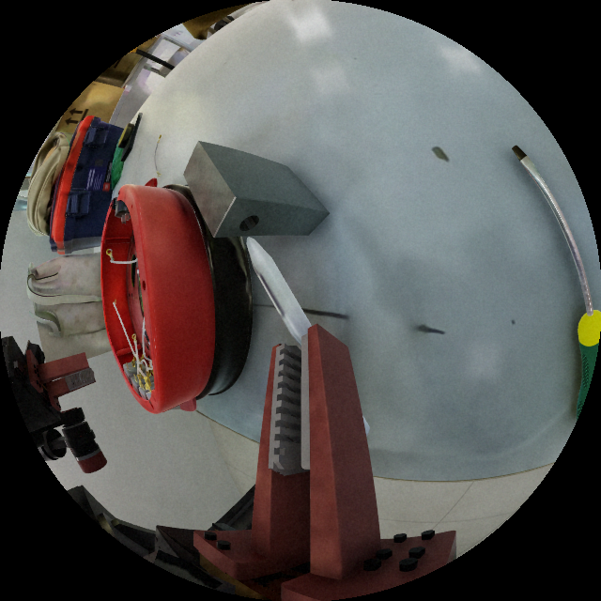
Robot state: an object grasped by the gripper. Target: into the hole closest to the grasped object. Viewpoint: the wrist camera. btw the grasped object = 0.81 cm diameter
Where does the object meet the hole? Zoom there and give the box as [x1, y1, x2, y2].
[190, 200, 310, 320]
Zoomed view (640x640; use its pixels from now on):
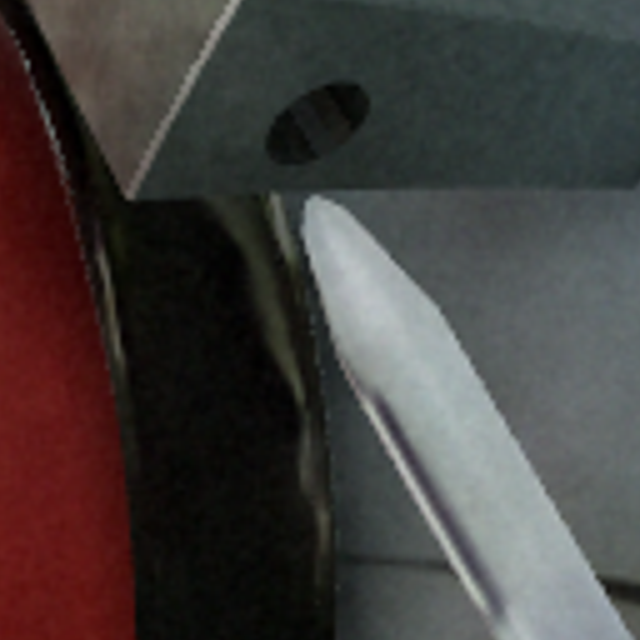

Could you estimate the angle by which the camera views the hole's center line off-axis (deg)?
56 degrees

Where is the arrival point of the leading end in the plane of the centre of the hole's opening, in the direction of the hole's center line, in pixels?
(288, 161)

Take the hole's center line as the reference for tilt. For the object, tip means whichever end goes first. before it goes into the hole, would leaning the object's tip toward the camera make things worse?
yes

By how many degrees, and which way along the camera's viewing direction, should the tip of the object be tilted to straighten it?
2° away from the camera

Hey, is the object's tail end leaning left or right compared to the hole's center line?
Left

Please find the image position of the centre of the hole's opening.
(318, 124)

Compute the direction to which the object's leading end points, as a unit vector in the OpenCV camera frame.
[-0.51, -0.86, 0.11]

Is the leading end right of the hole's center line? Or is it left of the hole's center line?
Left

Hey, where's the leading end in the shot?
(311, 199)

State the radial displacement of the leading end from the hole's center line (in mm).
4.1 mm
